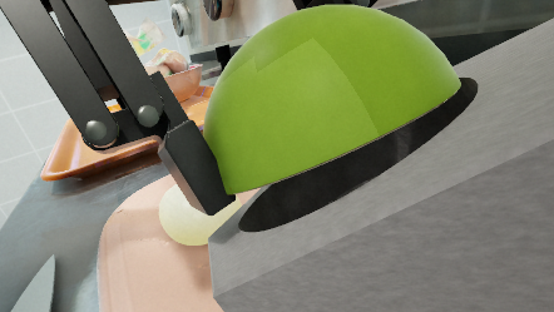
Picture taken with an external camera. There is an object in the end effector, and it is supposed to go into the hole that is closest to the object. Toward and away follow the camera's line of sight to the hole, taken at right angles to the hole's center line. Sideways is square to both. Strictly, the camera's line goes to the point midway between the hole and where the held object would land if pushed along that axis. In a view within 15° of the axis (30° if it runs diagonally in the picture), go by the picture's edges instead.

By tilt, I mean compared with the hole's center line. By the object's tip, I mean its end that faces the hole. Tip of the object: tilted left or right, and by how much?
Left by 11°

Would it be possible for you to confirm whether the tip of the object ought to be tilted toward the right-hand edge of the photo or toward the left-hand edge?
It ought to be tilted toward the right-hand edge.

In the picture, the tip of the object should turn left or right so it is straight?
right

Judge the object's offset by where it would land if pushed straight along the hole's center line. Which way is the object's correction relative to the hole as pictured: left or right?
Right

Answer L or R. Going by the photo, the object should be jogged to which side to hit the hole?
R

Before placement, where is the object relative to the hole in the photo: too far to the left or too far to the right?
It's too far to the left.
